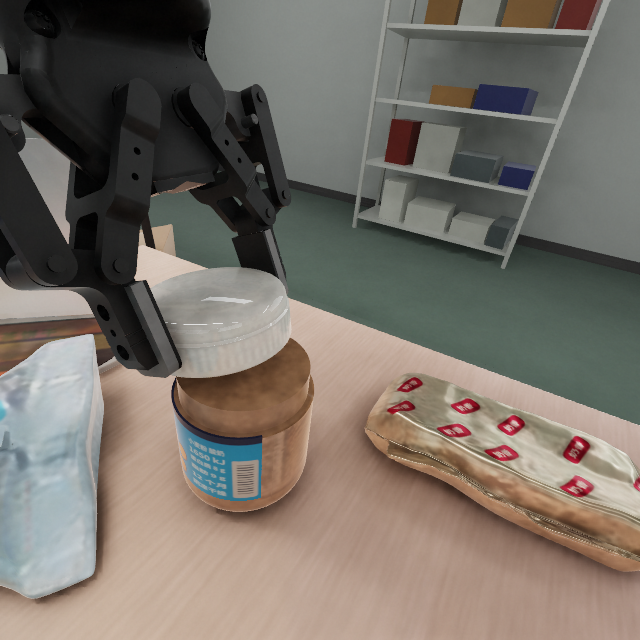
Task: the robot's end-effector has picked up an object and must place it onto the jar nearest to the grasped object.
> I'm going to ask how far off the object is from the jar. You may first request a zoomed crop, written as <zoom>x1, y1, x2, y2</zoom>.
<zoom>10, 190, 330, 510</zoom>
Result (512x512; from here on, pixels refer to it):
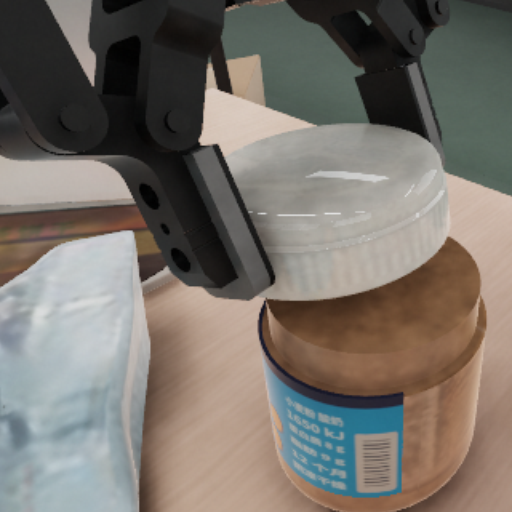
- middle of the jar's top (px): (376, 276)
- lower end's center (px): (336, 232)
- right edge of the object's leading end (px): (449, 217)
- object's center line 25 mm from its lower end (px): (322, 157)
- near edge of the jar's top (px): (382, 354)
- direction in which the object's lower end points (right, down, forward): [0.04, 0.88, 0.47]
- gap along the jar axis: 5.7 mm
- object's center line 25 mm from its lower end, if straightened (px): (332, 160)
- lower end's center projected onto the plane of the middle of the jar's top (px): (337, 247)
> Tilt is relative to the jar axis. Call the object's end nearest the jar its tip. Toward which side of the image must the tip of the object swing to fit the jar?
Left
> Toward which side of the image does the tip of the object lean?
Right
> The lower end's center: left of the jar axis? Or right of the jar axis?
left
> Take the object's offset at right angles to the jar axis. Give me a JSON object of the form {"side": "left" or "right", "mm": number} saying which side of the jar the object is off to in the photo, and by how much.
{"side": "left", "mm": 11.4}
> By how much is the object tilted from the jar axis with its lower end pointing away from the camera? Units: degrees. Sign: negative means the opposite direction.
-5
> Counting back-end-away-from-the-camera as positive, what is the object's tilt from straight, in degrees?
5 degrees
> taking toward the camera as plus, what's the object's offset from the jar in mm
-15.3 mm
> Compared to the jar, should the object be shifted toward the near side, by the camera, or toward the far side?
Toward the near side, 15.3 mm.
